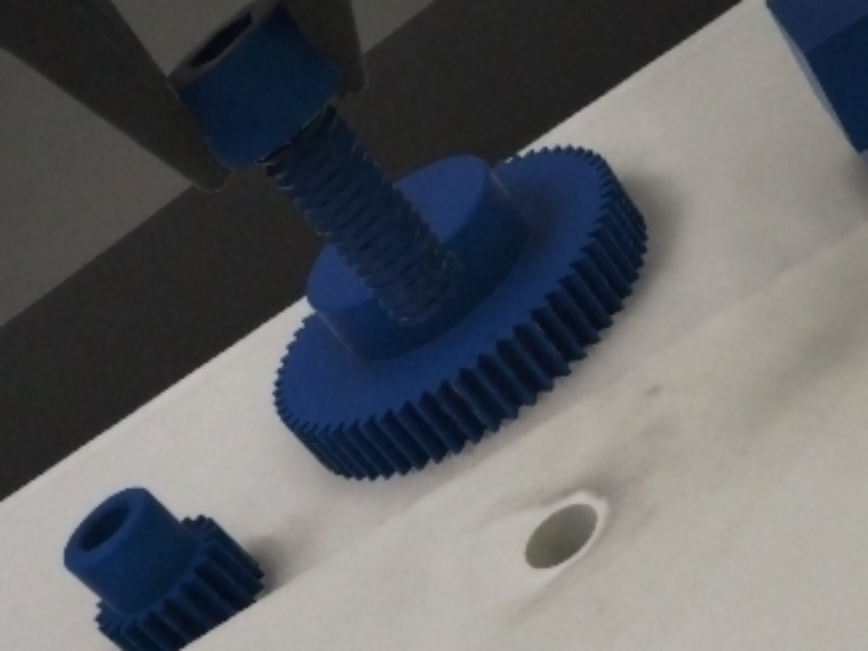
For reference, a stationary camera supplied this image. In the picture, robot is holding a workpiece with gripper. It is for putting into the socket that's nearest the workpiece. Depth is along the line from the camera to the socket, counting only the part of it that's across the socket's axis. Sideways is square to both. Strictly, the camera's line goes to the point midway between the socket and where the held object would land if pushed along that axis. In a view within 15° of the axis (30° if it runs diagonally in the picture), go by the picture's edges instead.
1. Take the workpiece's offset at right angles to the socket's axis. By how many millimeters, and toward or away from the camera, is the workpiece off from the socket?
5.2 mm toward the camera.
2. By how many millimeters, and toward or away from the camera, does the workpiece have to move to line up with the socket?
5.2 mm away from the camera.
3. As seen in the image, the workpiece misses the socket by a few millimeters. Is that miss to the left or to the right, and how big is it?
To the right, 5.0 mm
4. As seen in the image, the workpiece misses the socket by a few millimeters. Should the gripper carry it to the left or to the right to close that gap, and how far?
To the left, 5.0 mm
